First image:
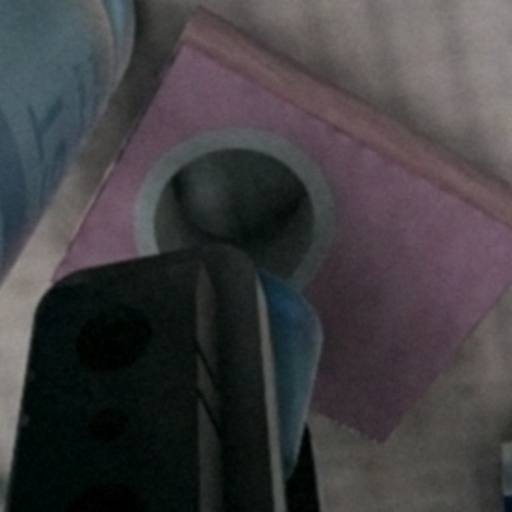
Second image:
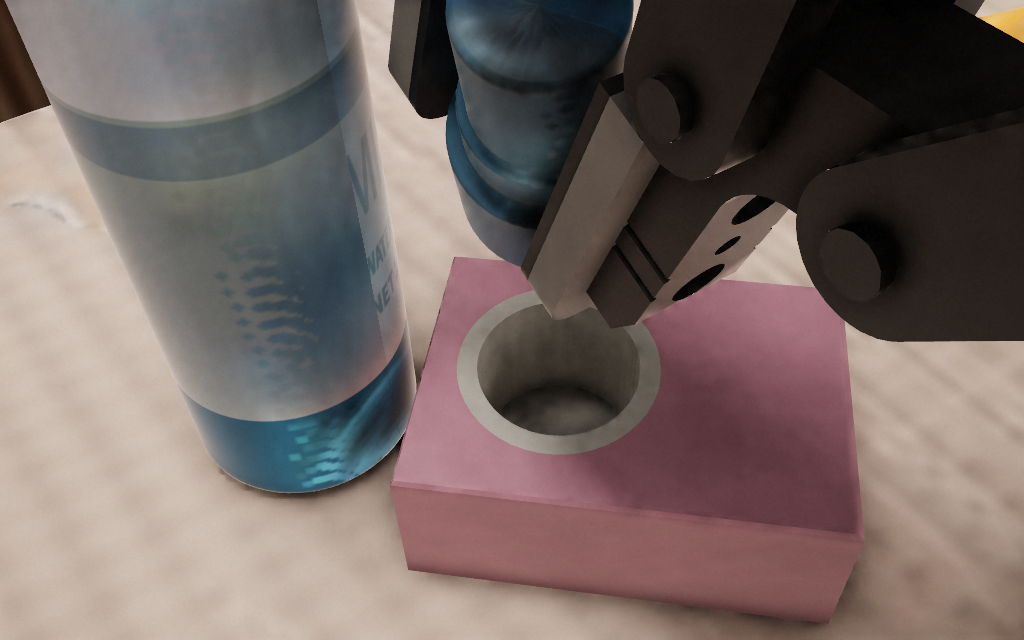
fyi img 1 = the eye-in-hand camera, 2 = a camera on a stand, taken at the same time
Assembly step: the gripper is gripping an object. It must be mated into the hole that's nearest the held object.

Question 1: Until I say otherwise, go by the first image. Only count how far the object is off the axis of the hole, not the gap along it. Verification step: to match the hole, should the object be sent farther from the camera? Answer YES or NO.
YES

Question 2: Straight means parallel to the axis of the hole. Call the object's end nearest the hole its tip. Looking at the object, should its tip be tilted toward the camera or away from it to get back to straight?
away

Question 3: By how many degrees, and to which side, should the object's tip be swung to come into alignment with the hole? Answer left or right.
8 degrees, left
